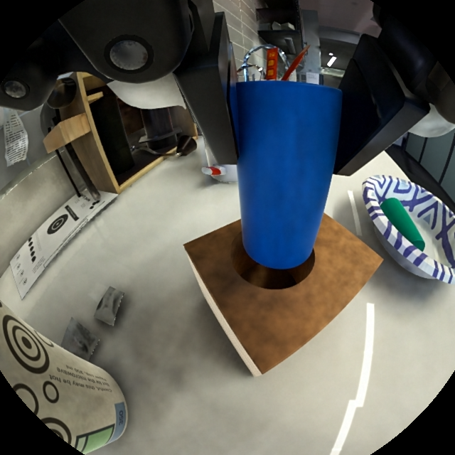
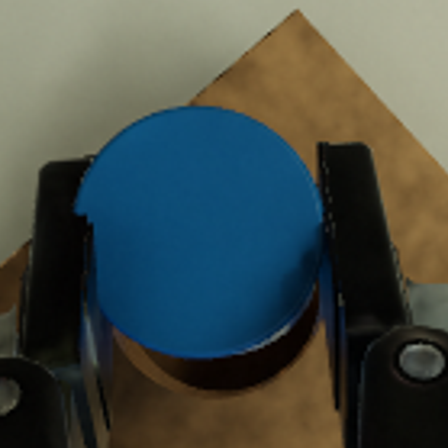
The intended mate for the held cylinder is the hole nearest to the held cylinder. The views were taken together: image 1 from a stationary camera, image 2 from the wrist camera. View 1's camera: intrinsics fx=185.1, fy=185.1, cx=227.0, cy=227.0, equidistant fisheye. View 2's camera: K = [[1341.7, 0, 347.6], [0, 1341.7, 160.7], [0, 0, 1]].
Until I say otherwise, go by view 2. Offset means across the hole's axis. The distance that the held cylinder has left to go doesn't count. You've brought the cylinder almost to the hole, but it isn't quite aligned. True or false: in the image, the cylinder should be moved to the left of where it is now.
True
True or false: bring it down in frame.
True
